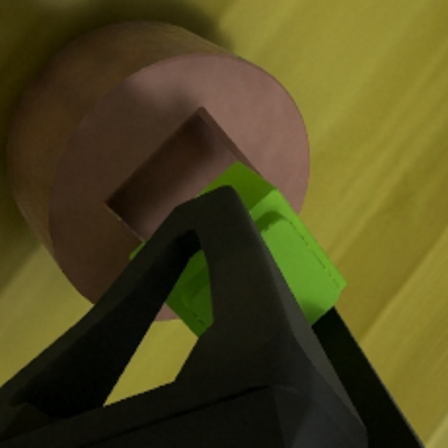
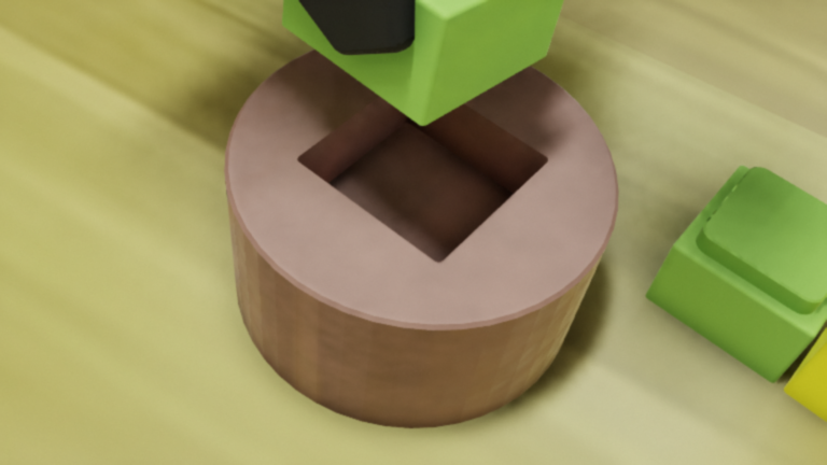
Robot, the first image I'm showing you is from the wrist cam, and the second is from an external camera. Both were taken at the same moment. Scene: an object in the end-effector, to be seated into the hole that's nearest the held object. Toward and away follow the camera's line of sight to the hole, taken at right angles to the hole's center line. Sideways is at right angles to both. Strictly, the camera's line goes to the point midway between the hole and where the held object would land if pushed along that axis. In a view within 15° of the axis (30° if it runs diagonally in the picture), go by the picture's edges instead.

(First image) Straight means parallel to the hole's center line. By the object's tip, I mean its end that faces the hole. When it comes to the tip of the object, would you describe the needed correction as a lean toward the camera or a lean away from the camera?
Toward
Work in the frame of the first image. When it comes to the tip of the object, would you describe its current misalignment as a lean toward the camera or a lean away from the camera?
Away
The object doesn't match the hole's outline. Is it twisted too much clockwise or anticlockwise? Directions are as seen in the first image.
clockwise
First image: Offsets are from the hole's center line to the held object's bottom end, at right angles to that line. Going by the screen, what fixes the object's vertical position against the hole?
Bring it higher
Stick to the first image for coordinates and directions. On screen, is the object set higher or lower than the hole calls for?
lower
